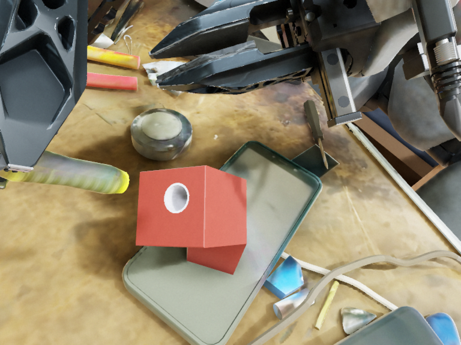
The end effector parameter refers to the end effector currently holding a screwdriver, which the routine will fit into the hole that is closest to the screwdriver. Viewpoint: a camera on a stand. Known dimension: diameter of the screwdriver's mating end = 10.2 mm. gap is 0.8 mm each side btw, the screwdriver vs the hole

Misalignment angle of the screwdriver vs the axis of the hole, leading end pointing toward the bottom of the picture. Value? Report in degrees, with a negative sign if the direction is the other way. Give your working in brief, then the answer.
Leading end at (122, 182)
20 mm back along its center line: (67, 171)
If it were straight, that would be at (74, 173)
The difference has a component of 1.0 px toward the top of the picture
At about 3.19 px/mm, that's 1.0 / 3.19 = 0.3 mm
Its tail end leans asin(0.3 / 20) = 1° that way, so its leading end points toward the bottom of the picture
So: 1
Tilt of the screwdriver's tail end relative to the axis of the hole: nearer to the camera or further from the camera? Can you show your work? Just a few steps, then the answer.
Leading end at (122, 182)
20 mm back along its center line: (67, 171)
If it were straight, that would be at (74, 173)
The difference has a component of 7.9 px further from the camera
At about 2.08 px/mm, that's 7.9 / 2.08 = 3.8 mm
Its tail end leans asin(3.8 / 20) = 11° that way, so its leading end points nearer to the camera
So: Further
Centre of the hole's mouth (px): (176, 197)
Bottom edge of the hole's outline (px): (174, 211)
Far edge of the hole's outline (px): (166, 196)
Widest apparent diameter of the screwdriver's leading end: 23 px
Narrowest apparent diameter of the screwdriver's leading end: 13 px
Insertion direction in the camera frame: [0.44, 0.16, 0.88]
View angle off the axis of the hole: 37°
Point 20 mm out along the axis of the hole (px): (146, 193)
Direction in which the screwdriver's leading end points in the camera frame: [0.60, 0.19, 0.78]
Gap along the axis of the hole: 31.5 mm
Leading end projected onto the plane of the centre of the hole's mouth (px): (174, 191)
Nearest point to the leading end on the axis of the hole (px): (124, 190)
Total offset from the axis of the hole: 3.2 mm
